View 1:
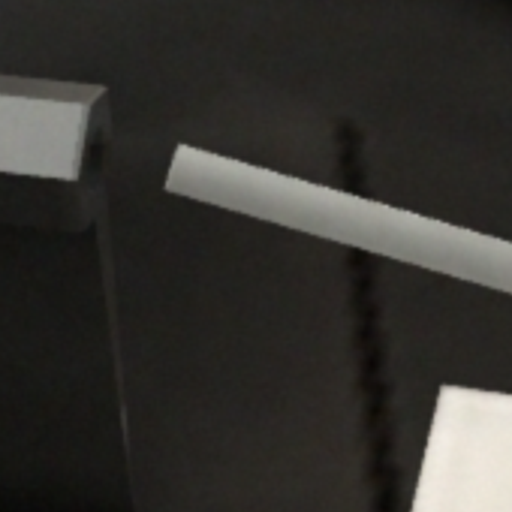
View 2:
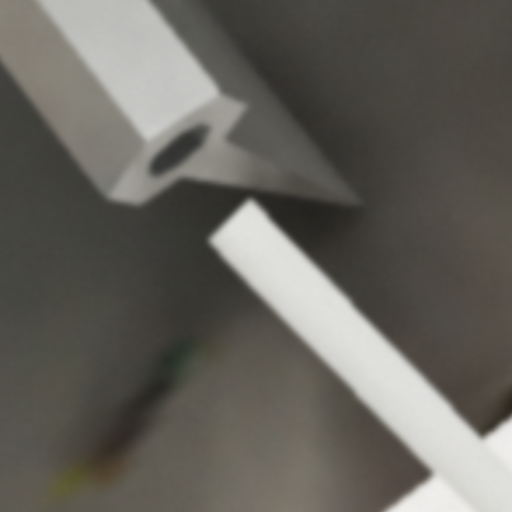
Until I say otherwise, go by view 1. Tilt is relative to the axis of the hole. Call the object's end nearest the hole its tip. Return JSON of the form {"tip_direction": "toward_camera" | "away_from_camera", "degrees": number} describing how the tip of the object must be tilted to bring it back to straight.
{"tip_direction": "away_from_camera", "degrees": 14.0}
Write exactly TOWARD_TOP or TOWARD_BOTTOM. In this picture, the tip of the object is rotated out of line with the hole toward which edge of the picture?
TOWARD_TOP
